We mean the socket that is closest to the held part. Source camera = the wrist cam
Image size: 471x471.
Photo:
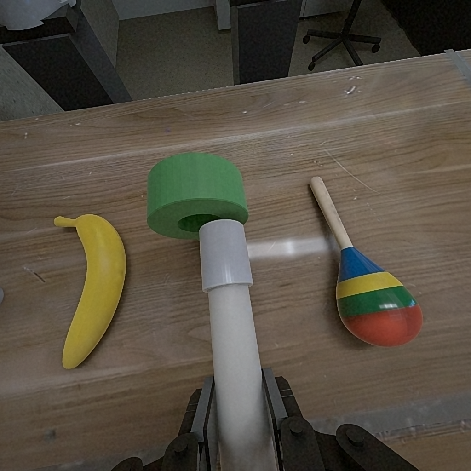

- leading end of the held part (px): [221, 229]
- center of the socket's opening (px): [200, 223]
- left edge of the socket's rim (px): [177, 226]
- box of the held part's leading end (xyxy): [199, 218, 243, 238]
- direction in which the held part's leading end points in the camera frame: [-0.13, -0.91, 0.40]
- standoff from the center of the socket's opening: 6.8 mm
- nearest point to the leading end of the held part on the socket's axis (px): [201, 232]
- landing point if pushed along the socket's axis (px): [220, 221]
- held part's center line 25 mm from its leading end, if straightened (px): [225, 262]
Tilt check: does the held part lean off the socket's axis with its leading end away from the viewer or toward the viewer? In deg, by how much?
away, 5 degrees
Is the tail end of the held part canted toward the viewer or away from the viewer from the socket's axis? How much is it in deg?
toward, 5 degrees
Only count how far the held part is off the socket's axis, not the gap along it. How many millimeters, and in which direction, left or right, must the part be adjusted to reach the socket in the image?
15.2 mm, left
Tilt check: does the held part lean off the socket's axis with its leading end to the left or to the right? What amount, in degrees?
right, 1 degree
